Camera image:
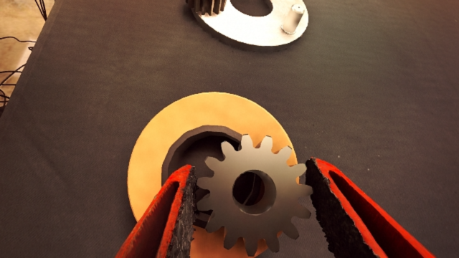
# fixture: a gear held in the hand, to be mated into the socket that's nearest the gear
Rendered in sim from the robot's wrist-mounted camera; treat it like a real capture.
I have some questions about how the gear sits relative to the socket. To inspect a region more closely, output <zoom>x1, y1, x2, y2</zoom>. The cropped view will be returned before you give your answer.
<zoom>100, 8, 350, 258</zoom>
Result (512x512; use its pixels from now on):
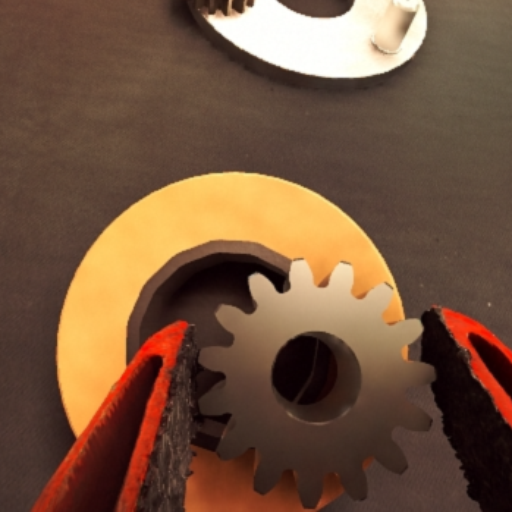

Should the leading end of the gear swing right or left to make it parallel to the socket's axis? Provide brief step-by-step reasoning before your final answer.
Leading end at (303, 369)
20 mm back along its center line: (313, 375)
If it were straight, that would be at (303, 377)
The difference has a component of 9.7 px right
At about 5.46 px/mm, that's 9.7 / 5.46 = 1.8 mm
Its rear end leans asin(1.8 / 20) = 5° that way, so its leading end points left
So: Right

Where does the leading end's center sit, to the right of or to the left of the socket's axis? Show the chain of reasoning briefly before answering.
Leading end at (303, 369), socket at (226, 341)
Gap along the axis ≈ 3.6 mm
Pushed straight in, it lands at (303, 368)
Its miss has a component of 76.7 px right
Scale that way ≈ 4.25 px/mm
Offset = 76.7 / 4.25 = 18.0 mm
So: Right

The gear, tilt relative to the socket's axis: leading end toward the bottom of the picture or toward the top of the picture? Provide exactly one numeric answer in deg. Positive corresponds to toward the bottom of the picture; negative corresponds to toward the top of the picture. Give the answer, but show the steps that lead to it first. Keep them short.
Leading end at (303, 369)
20 mm back along its center line: (313, 375)
If it were straight, that would be at (303, 377)
The difference has a component of 2.4 px toward the top of the picture
At about 5.61 px/mm, that's 2.4 / 5.61 = 0.4 mm
Its rear end leans asin(0.4 / 20) = 1° that way, so its leading end points toward the bottom of the picture
So: 1

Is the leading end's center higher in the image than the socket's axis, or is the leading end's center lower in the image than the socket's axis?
Lower
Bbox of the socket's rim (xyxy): [139, 252, 317, 436]
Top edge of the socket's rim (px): (228, 251)
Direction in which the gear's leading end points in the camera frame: [-0.01, 0.20, 0.98]
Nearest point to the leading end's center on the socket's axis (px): (224, 342)
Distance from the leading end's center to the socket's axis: 19.0 mm
